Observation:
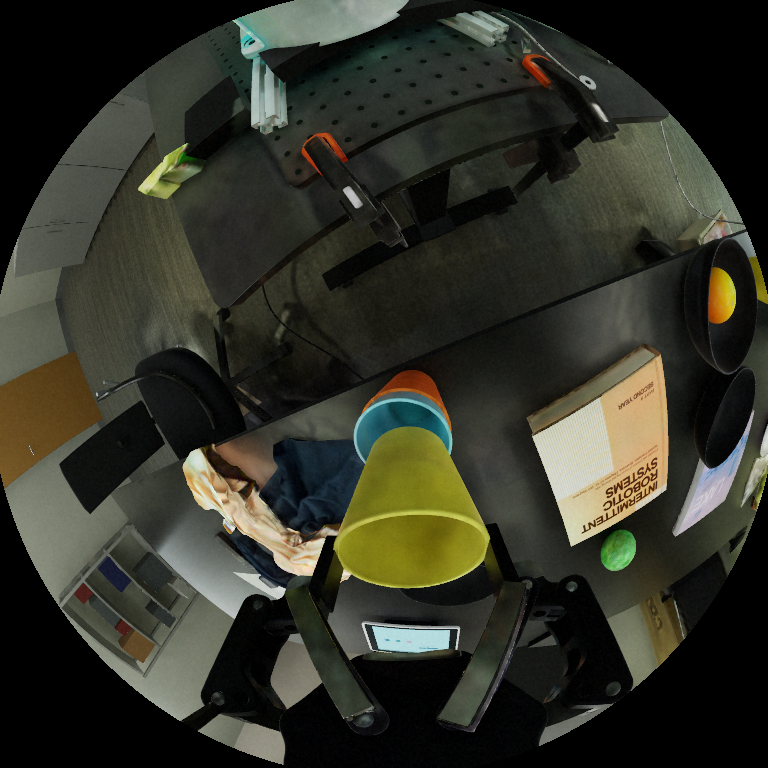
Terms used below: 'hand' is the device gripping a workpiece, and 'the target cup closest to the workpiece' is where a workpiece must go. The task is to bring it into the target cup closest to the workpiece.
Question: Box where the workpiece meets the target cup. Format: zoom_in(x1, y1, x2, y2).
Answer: zoom_in(240, 350, 510, 620)
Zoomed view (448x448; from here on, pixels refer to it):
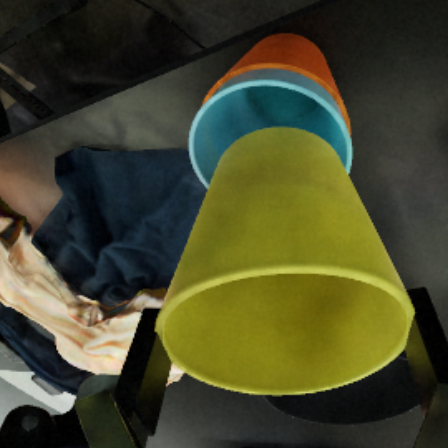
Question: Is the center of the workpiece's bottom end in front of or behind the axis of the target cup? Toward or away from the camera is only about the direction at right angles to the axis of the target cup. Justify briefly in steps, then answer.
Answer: Leading end at [279, 178], target cup at [268, 156]
Gap along the axis ≈ 17.3 mm
Pushed straight in, it lands at [283, 156]
Its miss has a component of 2.5 px toward the viewer
Scale that way ≈ 1.74 px/mm
Offset = 2.5 / 1.74 = 1.4 mm
Answer: in front
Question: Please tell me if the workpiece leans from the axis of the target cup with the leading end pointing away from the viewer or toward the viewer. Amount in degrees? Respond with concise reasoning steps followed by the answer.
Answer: If it were straight, the workpiece would be seen about 37° from end-on
It's seen about 39° from end-on
Its rear end leans 39 - 37 = 2° away from the viewer, so its leading end points toward the viewer
Answer: toward, 2°
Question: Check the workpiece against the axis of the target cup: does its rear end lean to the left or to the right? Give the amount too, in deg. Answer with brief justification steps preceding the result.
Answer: Leading end at [279, 178]
50 mm back along its center line: [283, 265]
If it were straight, that would be at [264, 260]
The difference has a component of 19.8 px to the right
At about 2.85 px/mm, that's 19.8 / 2.85 = 6.9 mm
Its rear end leans asin(6.9 / 50) = 8° that way, so its leading end points to the left
Answer: right, 8°
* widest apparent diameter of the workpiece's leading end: 126 px
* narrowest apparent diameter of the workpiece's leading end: 97 px
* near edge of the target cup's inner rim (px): [281, 86]
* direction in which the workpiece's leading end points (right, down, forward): [0.04, -0.40, 0.92]
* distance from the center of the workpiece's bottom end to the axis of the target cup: 6.8 mm
